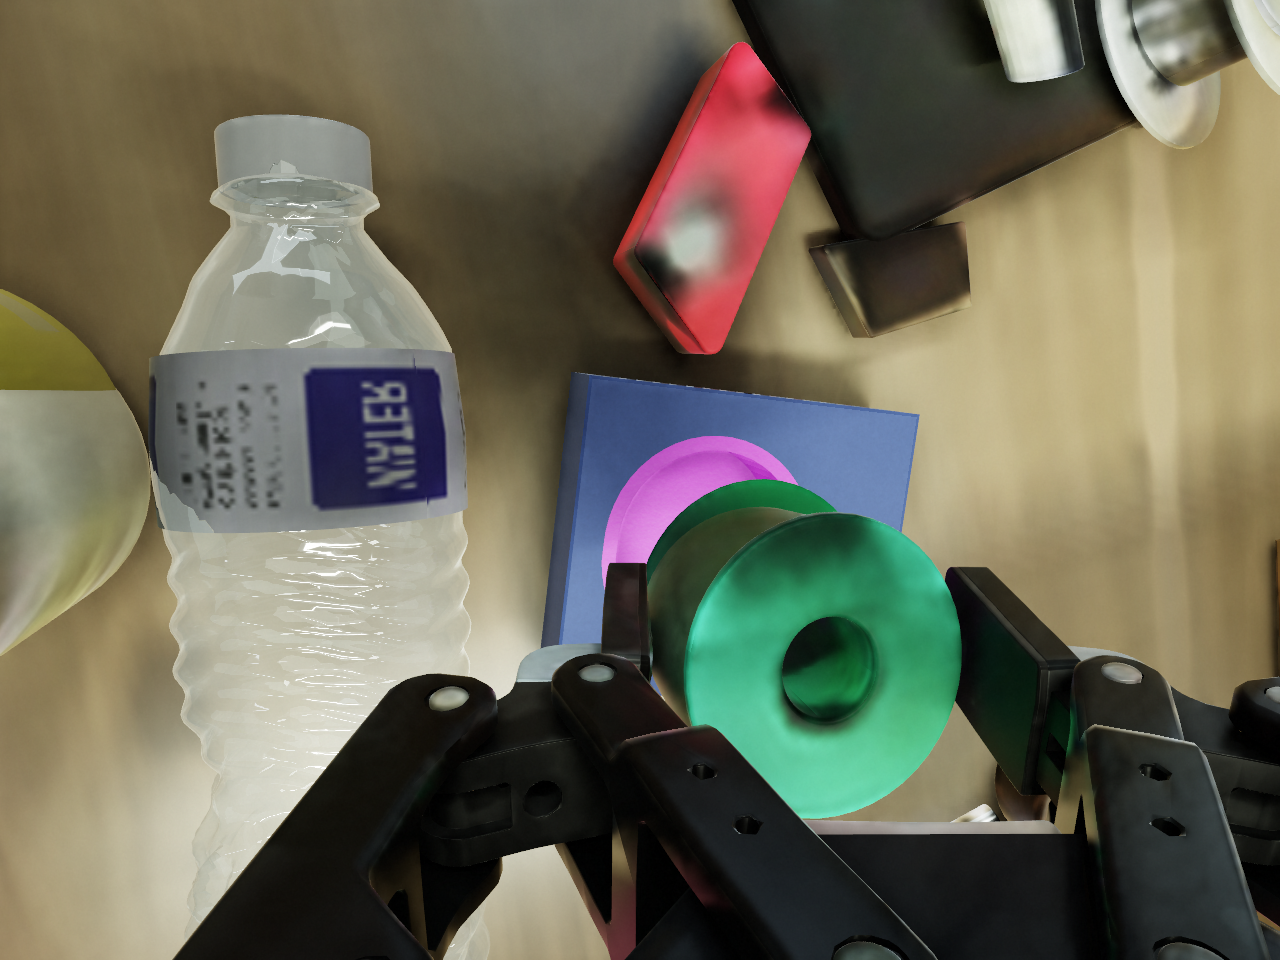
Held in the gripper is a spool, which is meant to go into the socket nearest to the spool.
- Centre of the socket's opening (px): (709, 550)
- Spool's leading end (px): (755, 604)
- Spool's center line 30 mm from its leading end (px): (816, 652)
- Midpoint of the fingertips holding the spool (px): (791, 604)
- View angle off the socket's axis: 21°
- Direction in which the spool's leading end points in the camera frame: [-0.23, -0.14, 0.96]

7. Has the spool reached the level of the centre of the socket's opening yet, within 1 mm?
No
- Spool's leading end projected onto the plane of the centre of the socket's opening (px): (679, 545)
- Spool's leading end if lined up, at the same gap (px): (794, 609)

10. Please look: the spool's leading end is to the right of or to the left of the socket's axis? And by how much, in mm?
Left, 8.2 mm

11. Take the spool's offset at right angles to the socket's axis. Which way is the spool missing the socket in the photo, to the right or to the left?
It's missing it to the left.

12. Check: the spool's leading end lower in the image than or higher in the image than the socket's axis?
Higher

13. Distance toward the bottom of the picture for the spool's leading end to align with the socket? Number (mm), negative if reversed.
1.5
